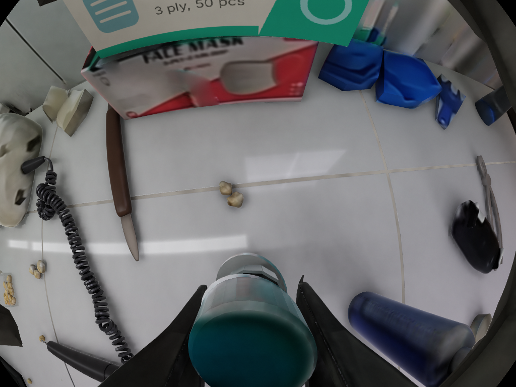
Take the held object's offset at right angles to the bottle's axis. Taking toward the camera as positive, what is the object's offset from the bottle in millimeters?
-4.7 mm
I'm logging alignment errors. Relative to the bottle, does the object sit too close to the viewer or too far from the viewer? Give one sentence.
It sits too far from the viewer.
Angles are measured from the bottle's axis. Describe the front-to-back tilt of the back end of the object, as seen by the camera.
Leaning away from the camera
